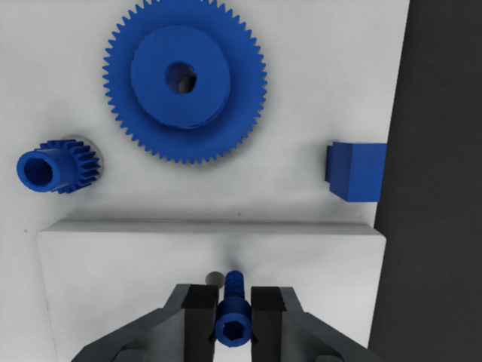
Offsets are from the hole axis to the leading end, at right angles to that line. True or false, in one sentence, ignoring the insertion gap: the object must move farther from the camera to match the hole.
True, it must move farther from the camera.

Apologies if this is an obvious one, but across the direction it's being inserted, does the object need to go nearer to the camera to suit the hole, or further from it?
further

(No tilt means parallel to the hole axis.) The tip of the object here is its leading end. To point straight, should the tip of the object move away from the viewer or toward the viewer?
toward

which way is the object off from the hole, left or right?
right
